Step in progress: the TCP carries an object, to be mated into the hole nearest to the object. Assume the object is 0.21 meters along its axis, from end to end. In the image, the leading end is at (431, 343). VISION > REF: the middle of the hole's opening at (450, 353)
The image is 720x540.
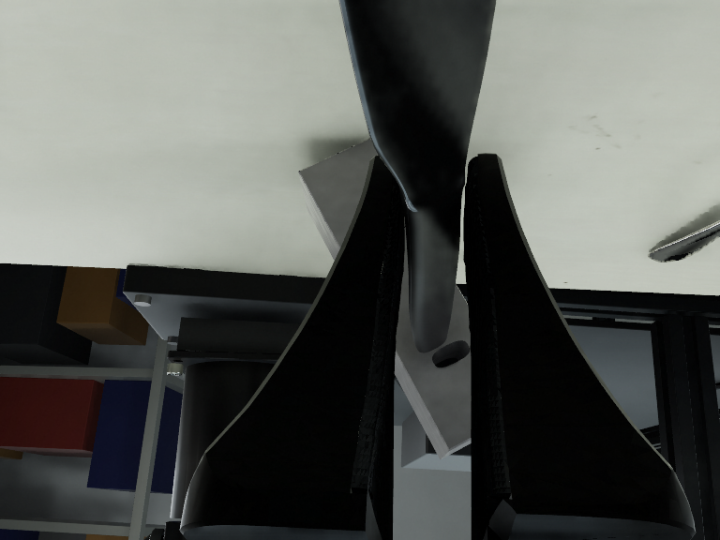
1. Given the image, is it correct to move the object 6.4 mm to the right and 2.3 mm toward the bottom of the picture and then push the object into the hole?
Not yet. Tilt the object's back end 4° to the right, pivoting on its leading end. Then make that move, and guide it straight in.
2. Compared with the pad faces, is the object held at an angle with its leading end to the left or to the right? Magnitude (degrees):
0°
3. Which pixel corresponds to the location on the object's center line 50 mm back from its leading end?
(431, 294)
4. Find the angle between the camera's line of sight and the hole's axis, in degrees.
14°
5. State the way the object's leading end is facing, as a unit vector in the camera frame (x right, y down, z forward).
[0.09, 0.33, 0.94]
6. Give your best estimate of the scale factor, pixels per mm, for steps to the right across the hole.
3.2
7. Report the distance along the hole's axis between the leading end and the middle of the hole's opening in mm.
Hard to tell when looking along the axis: roughly 0 to 12 mm. A side view would settle it.
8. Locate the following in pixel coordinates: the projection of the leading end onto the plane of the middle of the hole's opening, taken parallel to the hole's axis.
(429, 346)
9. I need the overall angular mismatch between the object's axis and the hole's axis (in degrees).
4°
